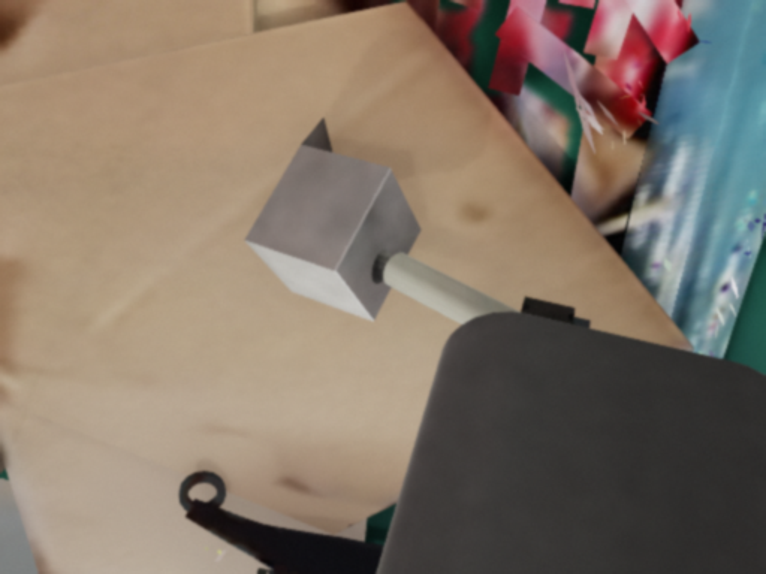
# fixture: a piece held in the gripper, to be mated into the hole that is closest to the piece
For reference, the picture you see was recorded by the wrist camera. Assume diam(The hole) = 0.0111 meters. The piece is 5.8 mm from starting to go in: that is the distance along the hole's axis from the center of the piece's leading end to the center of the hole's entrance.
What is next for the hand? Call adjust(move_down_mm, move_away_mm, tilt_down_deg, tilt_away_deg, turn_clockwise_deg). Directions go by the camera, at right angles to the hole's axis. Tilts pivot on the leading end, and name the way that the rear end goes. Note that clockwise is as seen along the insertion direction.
adjust(0.8, 4.8, -8, 0, 0)
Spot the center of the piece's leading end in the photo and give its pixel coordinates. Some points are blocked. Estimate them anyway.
(391, 267)
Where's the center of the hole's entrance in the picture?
(381, 266)
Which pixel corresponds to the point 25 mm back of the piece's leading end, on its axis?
(462, 303)
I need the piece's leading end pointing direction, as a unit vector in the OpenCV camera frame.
[-0.79, -0.43, 0.43]
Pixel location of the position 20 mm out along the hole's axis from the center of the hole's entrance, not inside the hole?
(438, 285)
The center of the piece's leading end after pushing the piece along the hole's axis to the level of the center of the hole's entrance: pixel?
(375, 261)
